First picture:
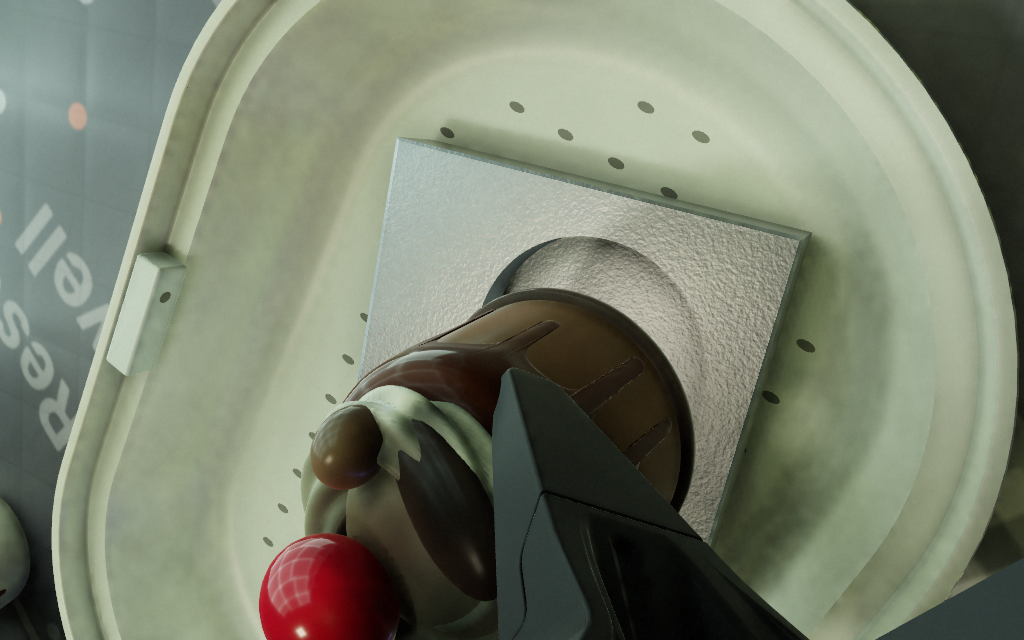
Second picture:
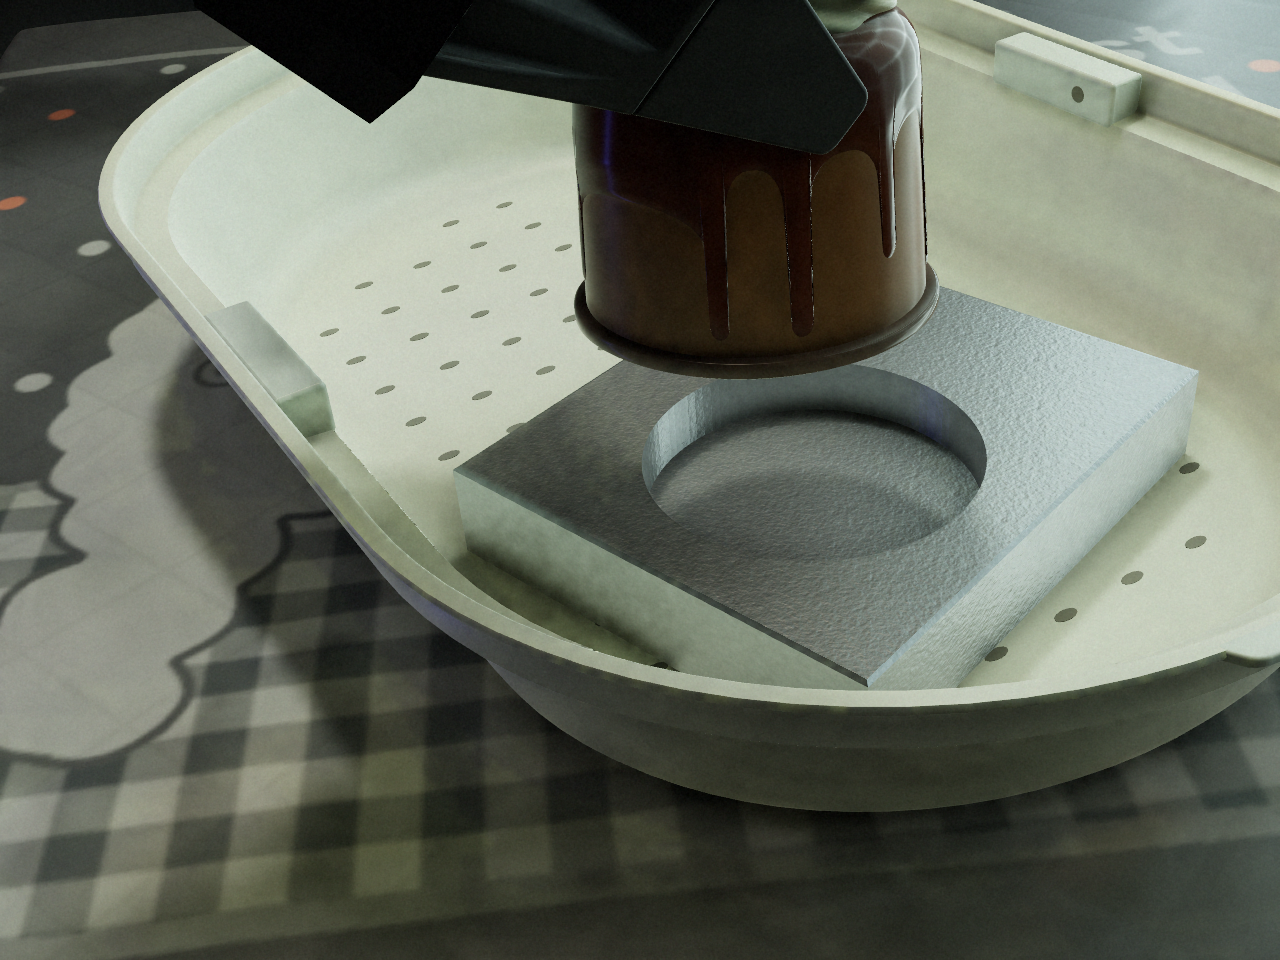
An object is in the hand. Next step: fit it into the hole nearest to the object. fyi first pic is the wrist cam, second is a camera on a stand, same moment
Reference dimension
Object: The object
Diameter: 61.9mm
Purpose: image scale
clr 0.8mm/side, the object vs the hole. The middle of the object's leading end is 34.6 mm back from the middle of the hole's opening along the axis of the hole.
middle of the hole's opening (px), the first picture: (583, 358)
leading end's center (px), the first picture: (560, 425)
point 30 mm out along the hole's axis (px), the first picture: (538, 385)
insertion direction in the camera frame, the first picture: [0.42, -0.16, 0.89]
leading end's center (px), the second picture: (755, 303)
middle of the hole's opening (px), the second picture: (812, 453)
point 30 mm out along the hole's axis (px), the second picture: (810, 314)
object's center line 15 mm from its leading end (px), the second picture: (752, 220)
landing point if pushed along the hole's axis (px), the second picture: (761, 465)
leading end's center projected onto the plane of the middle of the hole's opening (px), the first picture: (609, 388)
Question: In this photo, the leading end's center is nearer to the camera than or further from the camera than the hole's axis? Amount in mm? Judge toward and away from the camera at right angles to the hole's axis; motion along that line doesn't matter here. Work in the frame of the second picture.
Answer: 3.4 mm nearer
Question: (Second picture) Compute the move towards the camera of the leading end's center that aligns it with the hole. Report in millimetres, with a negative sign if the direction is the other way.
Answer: -3.4
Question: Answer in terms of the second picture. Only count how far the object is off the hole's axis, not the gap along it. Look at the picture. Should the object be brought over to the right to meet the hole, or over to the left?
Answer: right
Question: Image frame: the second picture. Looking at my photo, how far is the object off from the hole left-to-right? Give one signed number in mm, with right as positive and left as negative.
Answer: -9.5 mm
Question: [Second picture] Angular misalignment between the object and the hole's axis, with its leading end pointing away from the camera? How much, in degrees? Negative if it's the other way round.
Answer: -6.8
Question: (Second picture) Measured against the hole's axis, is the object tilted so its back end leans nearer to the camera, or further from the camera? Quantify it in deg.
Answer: 6.8° further
